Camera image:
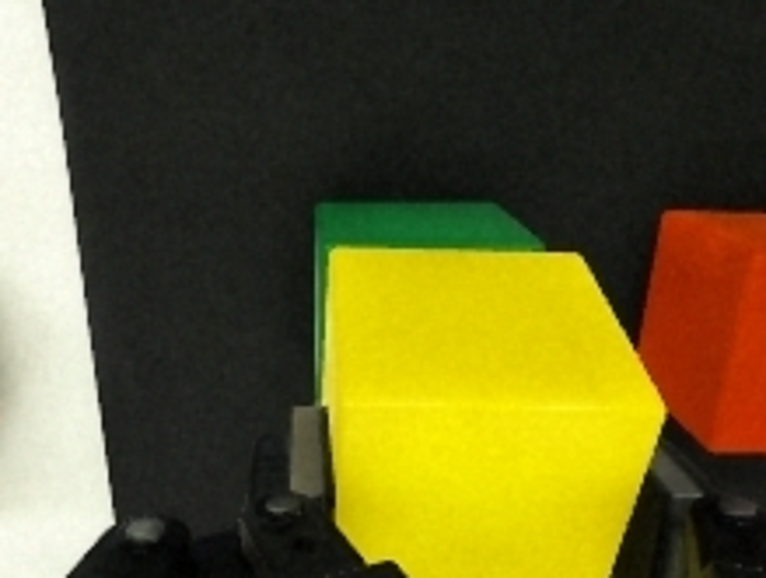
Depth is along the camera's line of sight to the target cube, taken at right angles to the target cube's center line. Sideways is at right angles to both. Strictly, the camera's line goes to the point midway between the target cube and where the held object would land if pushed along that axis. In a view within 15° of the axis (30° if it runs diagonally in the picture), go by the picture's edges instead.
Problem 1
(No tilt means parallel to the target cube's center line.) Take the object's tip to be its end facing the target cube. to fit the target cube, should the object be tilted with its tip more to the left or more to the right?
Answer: left
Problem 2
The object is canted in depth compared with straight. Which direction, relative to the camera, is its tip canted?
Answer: Toward the camera
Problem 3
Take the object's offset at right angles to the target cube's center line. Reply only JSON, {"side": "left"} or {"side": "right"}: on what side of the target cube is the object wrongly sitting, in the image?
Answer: {"side": "right"}
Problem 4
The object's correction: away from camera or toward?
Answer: Away from the camera.
